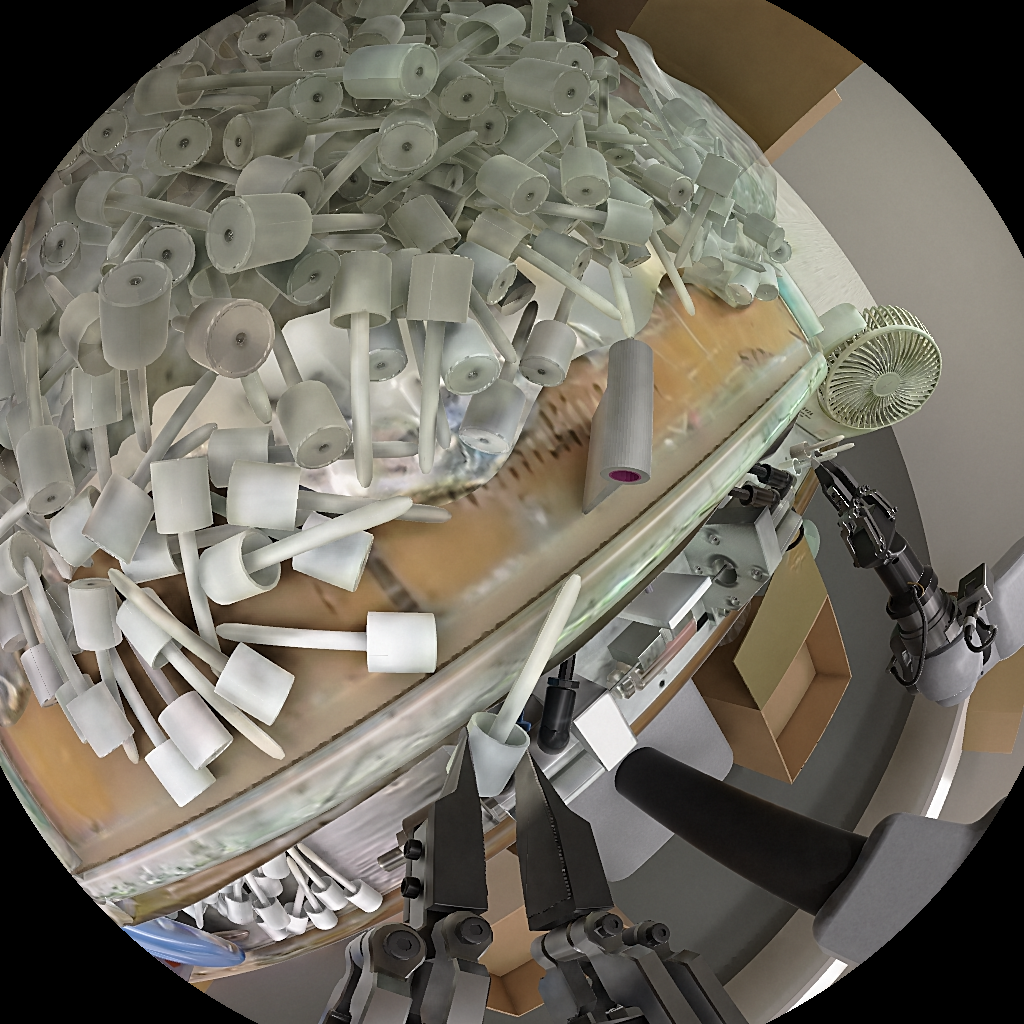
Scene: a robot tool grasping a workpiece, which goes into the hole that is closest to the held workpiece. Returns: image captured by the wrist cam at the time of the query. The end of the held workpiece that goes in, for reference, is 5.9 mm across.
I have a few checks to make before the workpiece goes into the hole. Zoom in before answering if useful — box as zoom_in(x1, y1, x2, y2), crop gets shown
zoom_in(410, 360, 740, 690)
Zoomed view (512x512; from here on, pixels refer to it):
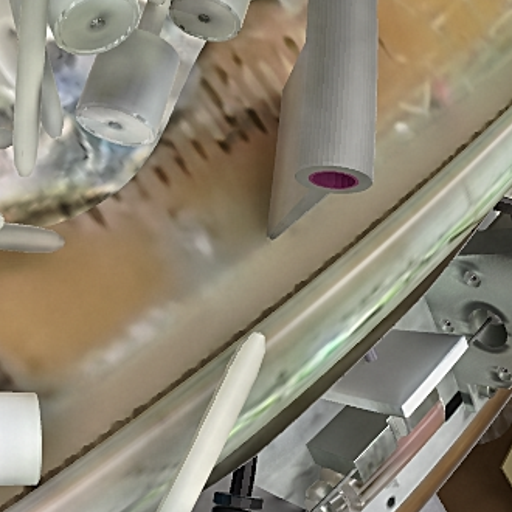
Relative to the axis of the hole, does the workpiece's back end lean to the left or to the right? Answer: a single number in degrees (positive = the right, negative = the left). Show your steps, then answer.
Leading end at (259, 332)
30 mm back along its center line: (191, 475)
If it were straight, that would be at (234, 491)
The difference has a component of 46.1 px to the left
At about 5.37 px/mm, that's 46.1 / 5.37 = 8.6 mm
Its back end leans asin(8.6 / 30) = 17° that way, so its leading end points to the right
Answer: -17
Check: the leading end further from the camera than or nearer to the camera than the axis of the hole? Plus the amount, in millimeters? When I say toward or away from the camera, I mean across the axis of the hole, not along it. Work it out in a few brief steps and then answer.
Leading end at (259, 332), hole at (333, 180)
Gap along the axis ≈ 27.9 mm
Pushed straight in, it lands at (277, 189)
Its miss has a component of 14.7 px further from the camera
Scale that way ≈ 1.78 px/mm
Offset = 14.7 / 1.78 = 8.3 mm
Answer: Further, 8.3 mm
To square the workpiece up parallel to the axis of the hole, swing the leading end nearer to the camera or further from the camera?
Further
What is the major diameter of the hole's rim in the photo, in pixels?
43 px
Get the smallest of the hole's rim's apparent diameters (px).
15 px
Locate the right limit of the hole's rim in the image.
(355, 182)
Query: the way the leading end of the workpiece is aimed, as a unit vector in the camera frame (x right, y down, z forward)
[0.42, -0.91, 0.08]
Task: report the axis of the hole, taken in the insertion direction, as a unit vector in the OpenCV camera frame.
[0.16, -0.96, 0.23]
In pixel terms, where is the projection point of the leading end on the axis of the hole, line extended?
(317, 334)
